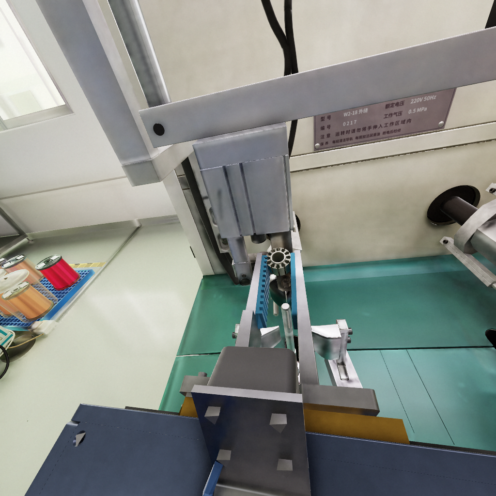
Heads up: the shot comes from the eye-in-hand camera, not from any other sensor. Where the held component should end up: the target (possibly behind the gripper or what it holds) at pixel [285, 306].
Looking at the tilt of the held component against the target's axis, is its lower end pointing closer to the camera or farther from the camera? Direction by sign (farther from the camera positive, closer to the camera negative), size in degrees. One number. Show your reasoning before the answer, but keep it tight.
If it were straight, the held component would be seen about 48° from end-on
It's seen about 33° from end-on
Its tail end leans 48 - 33 = 15° closer to the camera, so its lower end points farther from the camera
Final answer: 15

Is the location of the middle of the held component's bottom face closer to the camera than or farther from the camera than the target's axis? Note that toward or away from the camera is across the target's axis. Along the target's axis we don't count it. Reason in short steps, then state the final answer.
Lower end at (279, 265), target at (285, 306)
Gap along the axis ≈ 38.7 mm
Pushed straight on, it lands at (284, 300)
Its miss has a component of 5.9 px farther from the camera
Scale that way ≈ 0.99 px/mm
Offset = 5.9 / 0.99 = 6.0 mm
Final answer: farther

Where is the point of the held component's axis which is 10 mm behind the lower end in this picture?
(278, 258)

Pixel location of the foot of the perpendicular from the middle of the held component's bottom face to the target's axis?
(280, 271)

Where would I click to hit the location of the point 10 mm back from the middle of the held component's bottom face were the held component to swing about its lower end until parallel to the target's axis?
(278, 255)

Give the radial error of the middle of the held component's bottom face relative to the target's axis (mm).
5.9 mm
